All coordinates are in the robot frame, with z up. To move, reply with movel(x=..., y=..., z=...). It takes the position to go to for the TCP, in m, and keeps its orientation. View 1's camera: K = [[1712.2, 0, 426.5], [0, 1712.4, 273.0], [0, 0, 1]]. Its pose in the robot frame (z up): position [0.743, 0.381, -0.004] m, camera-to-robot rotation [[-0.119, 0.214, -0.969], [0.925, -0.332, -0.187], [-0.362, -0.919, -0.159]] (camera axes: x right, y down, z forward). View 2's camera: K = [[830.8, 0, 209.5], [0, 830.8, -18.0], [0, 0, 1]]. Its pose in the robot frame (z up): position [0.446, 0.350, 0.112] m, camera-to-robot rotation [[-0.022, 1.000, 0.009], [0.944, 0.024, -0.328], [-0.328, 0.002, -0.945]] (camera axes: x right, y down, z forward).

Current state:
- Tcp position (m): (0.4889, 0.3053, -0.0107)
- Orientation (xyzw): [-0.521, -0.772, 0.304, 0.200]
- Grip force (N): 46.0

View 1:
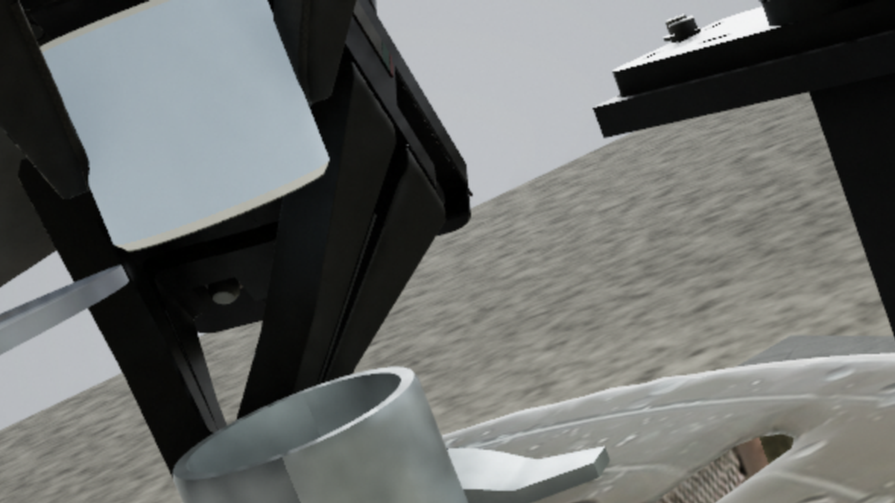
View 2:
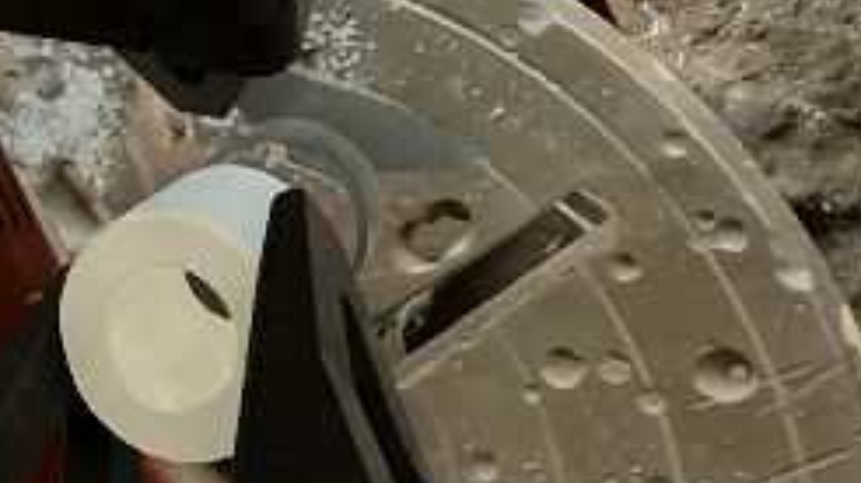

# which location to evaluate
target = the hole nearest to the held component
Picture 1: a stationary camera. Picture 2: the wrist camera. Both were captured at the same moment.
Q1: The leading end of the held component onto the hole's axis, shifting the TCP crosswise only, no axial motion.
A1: movel(x=0.4919, y=0.3034, z=-0.0107)
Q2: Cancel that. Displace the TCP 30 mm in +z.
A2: movel(x=0.4889, y=0.3053, z=0.0193)
